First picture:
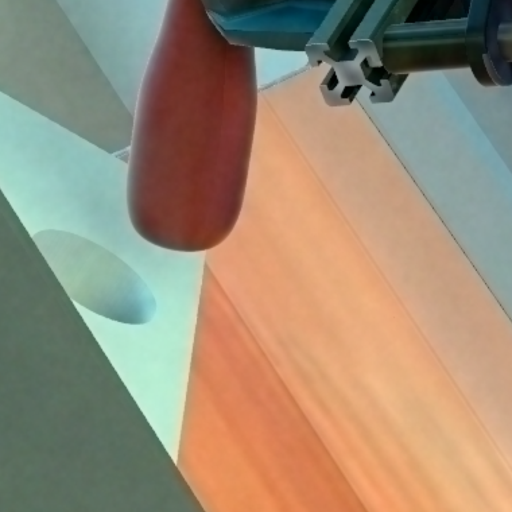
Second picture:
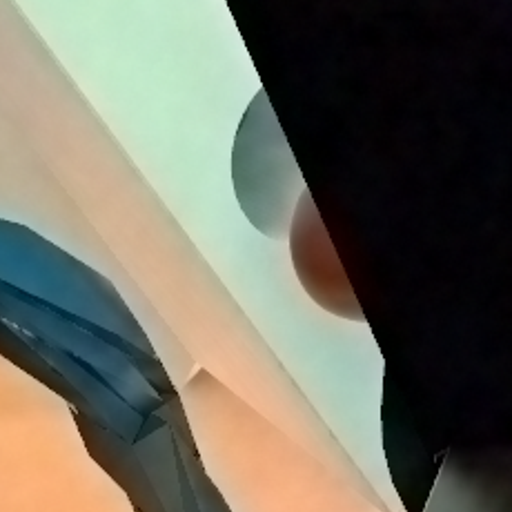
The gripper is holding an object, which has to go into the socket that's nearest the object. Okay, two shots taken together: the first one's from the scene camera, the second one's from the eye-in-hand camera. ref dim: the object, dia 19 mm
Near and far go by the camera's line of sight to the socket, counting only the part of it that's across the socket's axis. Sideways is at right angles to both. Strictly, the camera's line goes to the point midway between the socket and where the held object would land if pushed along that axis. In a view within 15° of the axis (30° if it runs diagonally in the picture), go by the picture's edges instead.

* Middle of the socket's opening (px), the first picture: (93, 276)
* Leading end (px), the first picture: (179, 230)
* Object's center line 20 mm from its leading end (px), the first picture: (195, 120)
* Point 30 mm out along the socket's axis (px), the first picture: (188, 131)
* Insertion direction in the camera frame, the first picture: [-0.52, 0.75, 0.42]
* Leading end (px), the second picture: (331, 241)
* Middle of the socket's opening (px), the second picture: (311, 150)
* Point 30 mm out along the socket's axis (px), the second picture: (441, 208)
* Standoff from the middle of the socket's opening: 13 mm
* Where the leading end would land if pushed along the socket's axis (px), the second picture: (280, 213)
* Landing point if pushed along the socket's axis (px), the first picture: (138, 292)
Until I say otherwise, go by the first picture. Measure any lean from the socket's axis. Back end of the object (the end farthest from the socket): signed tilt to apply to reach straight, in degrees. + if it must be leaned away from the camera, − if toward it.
9°
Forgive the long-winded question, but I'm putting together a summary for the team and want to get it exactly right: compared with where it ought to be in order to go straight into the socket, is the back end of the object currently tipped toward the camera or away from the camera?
Toward
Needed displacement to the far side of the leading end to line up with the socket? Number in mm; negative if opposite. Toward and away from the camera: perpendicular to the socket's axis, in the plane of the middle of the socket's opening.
-4
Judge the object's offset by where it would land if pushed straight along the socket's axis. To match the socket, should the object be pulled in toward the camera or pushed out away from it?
Pulled in
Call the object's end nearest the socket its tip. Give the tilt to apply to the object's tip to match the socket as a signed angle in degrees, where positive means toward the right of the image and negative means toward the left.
-22°
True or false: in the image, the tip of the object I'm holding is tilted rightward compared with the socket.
True
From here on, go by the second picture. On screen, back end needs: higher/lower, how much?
Lower, 23°
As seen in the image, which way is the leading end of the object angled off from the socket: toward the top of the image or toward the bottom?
bottom
